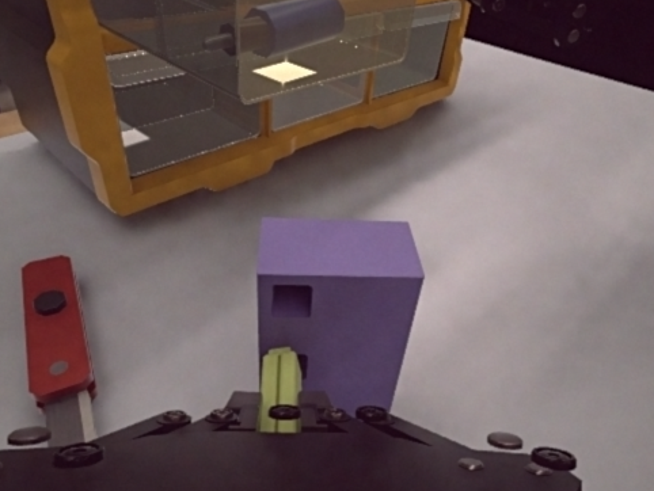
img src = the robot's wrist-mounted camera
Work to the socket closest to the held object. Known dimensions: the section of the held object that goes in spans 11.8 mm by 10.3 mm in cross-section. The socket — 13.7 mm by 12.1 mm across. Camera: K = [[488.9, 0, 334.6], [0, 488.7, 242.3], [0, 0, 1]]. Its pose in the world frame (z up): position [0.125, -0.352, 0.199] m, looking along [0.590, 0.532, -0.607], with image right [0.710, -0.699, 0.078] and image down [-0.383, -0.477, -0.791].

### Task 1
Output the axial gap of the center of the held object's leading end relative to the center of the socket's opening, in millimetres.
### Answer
2.7 mm
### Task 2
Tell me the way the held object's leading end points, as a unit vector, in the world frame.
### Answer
[0.66, 0.75, -0.06]
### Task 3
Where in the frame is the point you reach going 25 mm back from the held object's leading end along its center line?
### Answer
(279, 424)
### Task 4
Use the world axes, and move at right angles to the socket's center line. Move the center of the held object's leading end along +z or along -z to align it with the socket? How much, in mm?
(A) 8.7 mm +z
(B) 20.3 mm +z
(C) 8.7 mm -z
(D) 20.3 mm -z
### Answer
C
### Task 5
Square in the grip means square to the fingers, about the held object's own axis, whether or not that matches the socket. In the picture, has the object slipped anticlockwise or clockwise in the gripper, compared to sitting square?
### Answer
anticlockwise
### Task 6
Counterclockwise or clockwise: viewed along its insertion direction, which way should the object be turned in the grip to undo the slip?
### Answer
It should be turned clockwise in the grip.
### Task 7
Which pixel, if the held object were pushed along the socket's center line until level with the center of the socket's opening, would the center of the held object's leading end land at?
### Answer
(282, 350)
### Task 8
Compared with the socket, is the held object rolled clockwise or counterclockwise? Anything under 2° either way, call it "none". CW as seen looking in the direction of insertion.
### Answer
Counterclockwise
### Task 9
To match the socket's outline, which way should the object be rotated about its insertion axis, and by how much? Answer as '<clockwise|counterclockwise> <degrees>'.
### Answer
clockwise 12
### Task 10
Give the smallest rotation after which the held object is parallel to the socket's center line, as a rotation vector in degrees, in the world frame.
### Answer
[2, -2, 0]
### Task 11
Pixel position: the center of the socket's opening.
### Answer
(289, 367)
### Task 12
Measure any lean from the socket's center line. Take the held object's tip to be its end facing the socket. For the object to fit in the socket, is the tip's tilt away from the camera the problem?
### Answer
Yes
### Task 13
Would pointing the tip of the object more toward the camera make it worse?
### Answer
No
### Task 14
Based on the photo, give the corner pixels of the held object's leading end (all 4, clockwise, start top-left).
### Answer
(268, 348), (290, 345), (296, 365), (274, 368)
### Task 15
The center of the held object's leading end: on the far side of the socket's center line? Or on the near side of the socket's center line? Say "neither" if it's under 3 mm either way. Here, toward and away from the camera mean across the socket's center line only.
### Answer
Near side
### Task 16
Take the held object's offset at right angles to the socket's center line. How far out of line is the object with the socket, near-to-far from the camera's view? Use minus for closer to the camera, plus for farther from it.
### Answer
-8.7 mm
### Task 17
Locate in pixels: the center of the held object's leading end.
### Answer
(282, 357)
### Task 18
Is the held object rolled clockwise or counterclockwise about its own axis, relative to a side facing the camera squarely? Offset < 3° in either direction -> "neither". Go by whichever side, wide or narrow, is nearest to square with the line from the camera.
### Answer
Counterclockwise
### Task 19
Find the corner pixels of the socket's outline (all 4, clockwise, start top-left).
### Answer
(271, 354), (308, 354), (306, 380), (271, 380)
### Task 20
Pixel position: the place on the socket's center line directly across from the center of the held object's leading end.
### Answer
(289, 374)
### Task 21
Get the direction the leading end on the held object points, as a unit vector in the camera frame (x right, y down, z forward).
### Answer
[-0.06, -0.57, 0.82]
